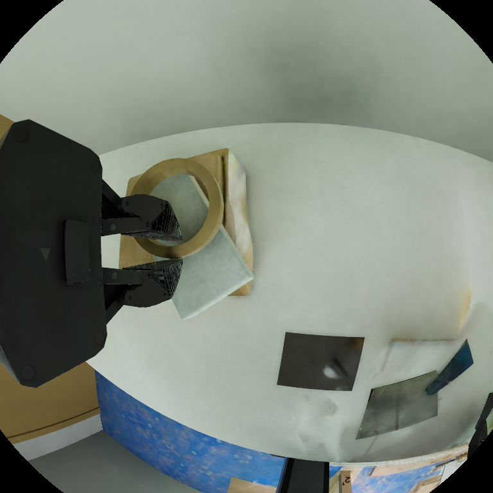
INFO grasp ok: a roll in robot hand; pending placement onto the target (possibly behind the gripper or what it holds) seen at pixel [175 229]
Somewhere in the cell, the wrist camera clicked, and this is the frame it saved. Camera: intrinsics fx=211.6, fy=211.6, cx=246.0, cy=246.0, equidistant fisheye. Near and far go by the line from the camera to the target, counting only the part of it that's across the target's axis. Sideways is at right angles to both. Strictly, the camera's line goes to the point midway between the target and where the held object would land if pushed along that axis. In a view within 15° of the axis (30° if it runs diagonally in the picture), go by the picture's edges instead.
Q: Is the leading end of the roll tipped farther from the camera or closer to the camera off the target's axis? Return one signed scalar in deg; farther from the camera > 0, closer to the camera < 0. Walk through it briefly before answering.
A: If it were straight, the roll would be seen about 41° from end-on
It's seen about 23° from end-on
Its rear end leans 41 - 23 = 18° closer to the camera, so its leading end points farther from the camera
So: 18
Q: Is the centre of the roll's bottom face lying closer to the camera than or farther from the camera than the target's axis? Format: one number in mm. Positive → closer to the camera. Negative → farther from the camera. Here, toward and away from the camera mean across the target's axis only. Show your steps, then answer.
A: Leading end at (177, 209), target at (175, 229)
Gap along the axis ≈ 23.1 mm
Pushed straight on, it lands at (189, 216)
Its miss has a component of 6.7 px closer to the camera
Scale that way ≈ 0.69 px/mm
Offset = 6.7 / 0.69 = 9.7 mm
So: 9.7
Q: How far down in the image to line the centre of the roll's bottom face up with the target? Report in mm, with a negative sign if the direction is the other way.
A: 19.6
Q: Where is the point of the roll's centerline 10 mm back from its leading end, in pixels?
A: (173, 207)
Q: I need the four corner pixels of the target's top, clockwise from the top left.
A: (131, 198), (177, 156), (249, 277), (181, 320)
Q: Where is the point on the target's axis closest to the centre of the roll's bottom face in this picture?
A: (163, 224)
